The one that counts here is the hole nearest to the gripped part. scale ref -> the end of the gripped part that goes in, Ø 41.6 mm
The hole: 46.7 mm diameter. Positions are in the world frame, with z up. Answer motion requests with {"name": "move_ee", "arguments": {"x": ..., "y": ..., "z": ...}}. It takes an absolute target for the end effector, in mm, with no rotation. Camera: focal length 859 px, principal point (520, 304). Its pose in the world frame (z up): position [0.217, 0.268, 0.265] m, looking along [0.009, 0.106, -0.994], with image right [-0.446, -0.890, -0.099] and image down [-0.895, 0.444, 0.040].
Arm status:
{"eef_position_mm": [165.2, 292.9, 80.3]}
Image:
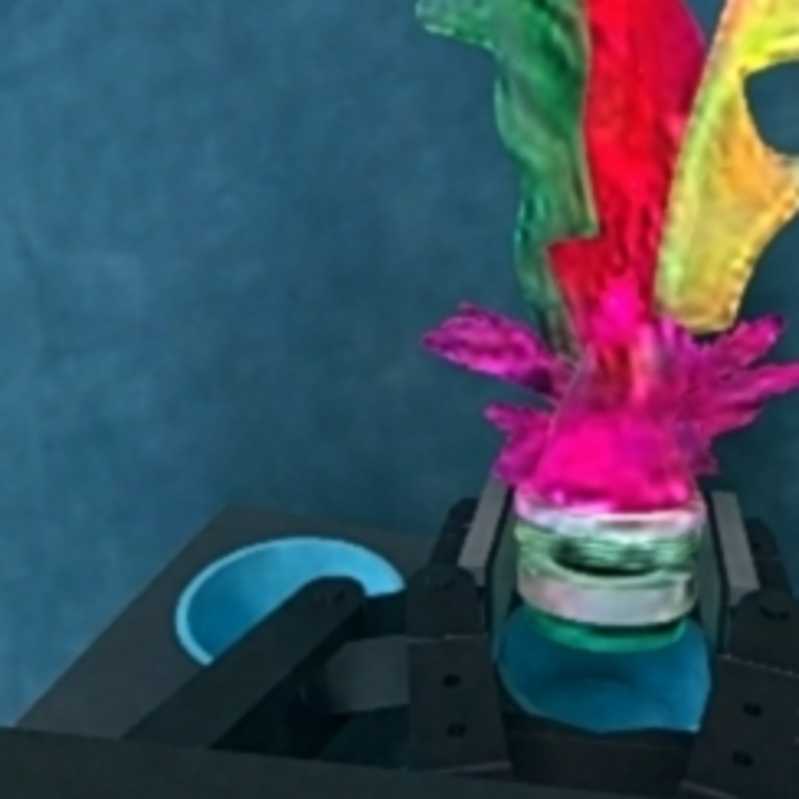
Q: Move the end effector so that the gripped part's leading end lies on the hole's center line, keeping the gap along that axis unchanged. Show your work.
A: Now at [165.2, 292.9, 80.3]
Move by [-1.5, -2.4, -0.1]
x: 165.2 - 1.5 = 163.7
y: 292.9 - 2.4 = 290.5
z: 80.3 - 0.1 = 80.2
Final answer: {"name": "move_ee", "arguments": {"x": 163.7, "y": 290.5, "z": 80.2}}
